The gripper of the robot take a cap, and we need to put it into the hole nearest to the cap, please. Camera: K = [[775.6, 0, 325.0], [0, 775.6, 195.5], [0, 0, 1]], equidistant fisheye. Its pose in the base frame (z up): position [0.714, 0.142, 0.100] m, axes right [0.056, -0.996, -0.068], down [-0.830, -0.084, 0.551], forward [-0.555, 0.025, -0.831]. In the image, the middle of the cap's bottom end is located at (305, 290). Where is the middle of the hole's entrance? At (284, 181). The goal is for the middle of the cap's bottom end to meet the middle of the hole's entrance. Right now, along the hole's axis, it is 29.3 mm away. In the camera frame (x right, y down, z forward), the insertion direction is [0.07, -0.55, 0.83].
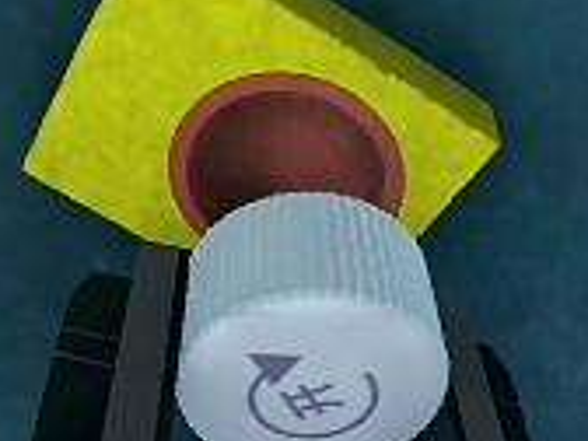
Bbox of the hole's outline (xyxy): [186, 90, 385, 260]
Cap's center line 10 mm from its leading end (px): (309, 345)
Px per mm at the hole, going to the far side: 5.1
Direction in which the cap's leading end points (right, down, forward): [-0.06, -0.57, 0.82]
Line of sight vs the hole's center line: 33°
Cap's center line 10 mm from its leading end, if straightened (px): (298, 344)
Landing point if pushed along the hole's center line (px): (322, 171)
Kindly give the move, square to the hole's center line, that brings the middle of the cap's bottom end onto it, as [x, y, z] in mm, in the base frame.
[-2.4, 6.0, 0.0]
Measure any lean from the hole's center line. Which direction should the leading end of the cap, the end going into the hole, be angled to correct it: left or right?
right
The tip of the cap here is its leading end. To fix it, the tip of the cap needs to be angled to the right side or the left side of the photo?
It needs to be angled to the right side.
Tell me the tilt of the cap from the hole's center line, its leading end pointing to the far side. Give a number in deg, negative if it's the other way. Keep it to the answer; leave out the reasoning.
0
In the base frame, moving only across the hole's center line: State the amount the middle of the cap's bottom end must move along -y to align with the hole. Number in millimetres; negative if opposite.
-6.0
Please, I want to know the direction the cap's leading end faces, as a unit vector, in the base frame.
[0.02, 0.13, -0.99]
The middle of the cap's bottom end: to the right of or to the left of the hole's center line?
Right
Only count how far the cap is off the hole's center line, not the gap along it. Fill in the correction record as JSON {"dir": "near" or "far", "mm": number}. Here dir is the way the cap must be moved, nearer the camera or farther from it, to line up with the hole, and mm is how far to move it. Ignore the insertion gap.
{"dir": "far", "mm": 3.1}
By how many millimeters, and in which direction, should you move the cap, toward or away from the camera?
3.1 mm away from the camera
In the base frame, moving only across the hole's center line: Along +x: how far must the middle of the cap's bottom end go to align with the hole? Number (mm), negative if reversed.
-2.4
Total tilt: 8°
